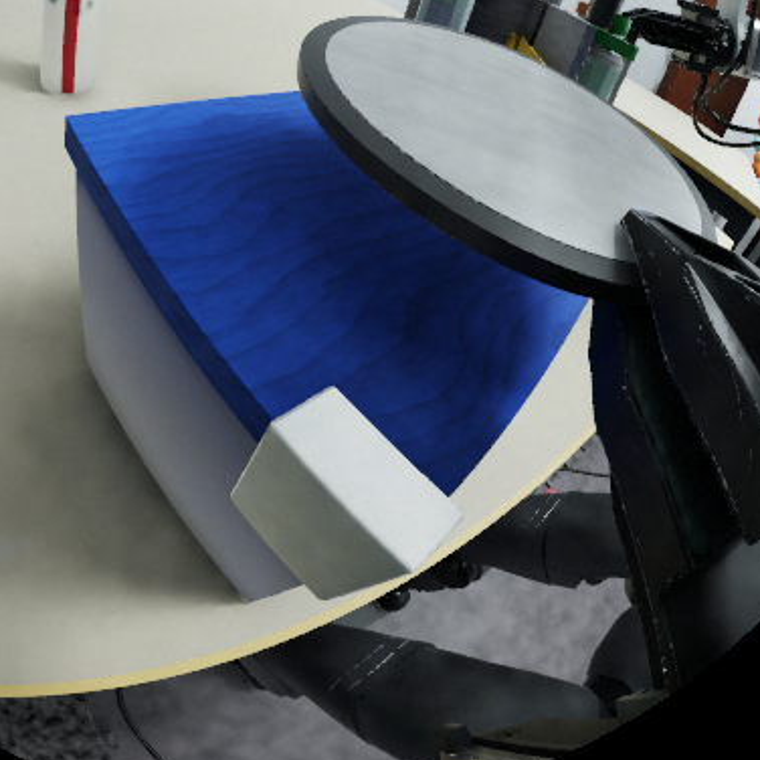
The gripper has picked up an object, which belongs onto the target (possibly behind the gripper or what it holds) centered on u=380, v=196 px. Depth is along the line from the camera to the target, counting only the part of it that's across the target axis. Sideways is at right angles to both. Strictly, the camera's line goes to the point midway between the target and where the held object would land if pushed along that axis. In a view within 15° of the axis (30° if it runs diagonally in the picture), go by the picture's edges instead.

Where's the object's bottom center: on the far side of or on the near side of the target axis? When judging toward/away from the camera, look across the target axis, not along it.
Near side

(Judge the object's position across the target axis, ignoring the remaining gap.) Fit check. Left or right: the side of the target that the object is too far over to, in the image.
Right

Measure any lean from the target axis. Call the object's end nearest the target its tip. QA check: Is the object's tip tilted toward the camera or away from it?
The tip is tilted 4.5° away from the camera.

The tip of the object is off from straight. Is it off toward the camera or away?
away

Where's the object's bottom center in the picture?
(522, 124)

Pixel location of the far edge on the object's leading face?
(528, 68)

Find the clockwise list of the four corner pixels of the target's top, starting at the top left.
(64, 114), (368, 84), (616, 250), (396, 555)

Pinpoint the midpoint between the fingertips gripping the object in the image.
(620, 231)

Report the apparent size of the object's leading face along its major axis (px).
459

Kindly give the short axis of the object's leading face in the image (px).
187

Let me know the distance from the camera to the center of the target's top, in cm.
12.3 cm

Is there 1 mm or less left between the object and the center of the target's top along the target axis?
No

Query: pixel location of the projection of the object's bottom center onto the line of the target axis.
(429, 78)

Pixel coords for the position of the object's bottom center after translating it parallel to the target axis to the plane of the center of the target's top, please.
(461, 241)
